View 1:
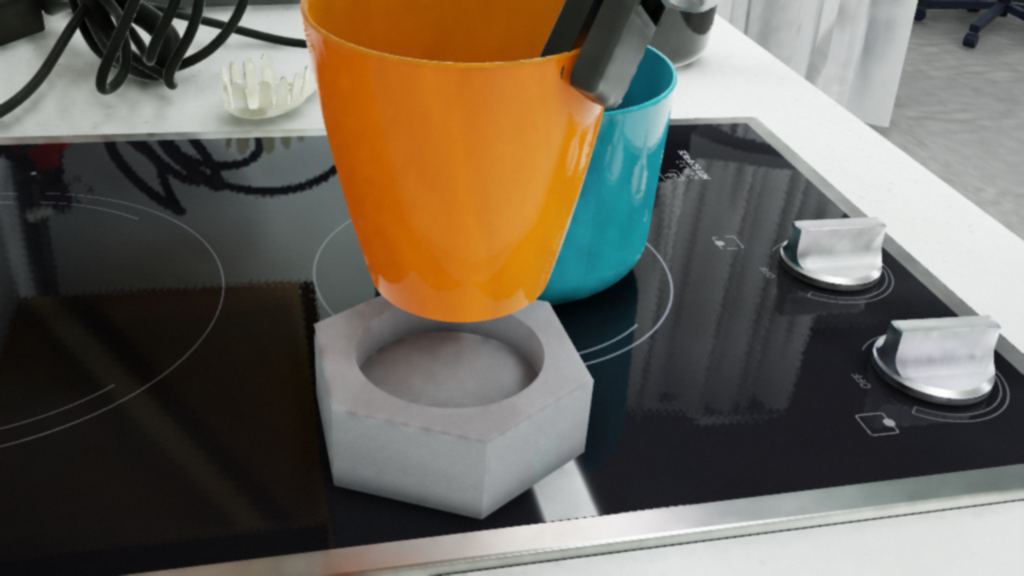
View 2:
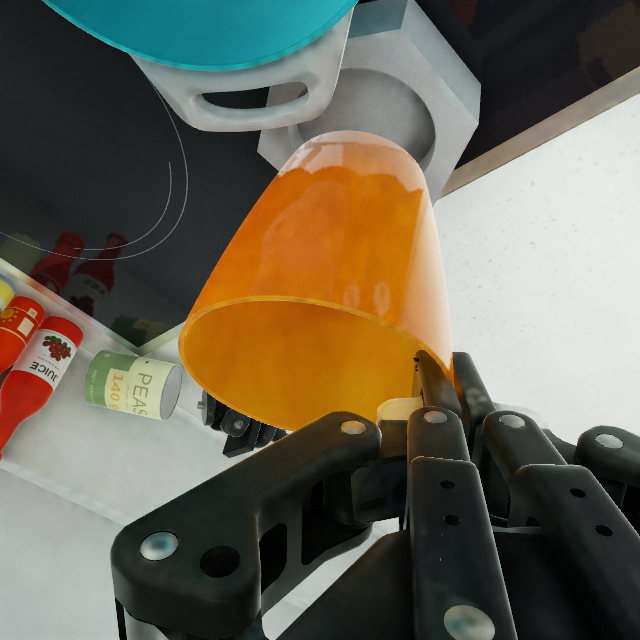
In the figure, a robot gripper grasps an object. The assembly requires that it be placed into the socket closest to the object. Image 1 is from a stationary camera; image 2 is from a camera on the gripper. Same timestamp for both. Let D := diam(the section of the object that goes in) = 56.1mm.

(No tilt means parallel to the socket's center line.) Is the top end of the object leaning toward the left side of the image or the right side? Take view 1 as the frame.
Left side
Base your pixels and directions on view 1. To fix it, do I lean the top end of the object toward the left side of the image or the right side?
Right side
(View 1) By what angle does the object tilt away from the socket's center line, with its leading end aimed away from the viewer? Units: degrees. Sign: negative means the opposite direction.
4
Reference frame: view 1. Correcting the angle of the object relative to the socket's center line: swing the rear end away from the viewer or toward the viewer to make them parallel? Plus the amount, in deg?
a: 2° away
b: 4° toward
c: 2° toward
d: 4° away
d
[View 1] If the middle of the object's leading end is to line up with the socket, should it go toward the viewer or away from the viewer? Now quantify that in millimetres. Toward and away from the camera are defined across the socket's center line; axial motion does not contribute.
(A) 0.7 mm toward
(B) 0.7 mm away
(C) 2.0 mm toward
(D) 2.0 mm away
D
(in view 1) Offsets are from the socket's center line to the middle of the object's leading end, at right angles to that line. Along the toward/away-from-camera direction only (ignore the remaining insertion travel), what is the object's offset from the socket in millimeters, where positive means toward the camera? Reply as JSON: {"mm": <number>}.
{"mm": 2.0}
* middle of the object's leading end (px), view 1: (460, 271)
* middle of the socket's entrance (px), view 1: (450, 349)
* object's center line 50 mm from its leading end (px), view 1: (461, 110)
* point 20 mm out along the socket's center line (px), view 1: (452, 293)
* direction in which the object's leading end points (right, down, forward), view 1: [-0.03, 0.82, 0.57]
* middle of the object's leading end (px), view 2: (355, 188)
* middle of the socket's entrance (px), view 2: (360, 139)
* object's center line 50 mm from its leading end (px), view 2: (329, 299)
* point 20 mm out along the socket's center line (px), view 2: (351, 171)
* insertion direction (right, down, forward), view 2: [0.20, -0.77, 0.61]
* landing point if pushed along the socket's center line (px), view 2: (367, 141)
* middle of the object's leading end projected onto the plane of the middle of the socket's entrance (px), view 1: (456, 353)
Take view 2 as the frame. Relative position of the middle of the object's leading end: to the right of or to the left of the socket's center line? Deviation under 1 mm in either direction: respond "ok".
right
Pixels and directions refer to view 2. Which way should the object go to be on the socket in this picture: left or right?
left
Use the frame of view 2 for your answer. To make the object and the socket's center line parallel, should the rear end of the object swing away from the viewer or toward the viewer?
toward
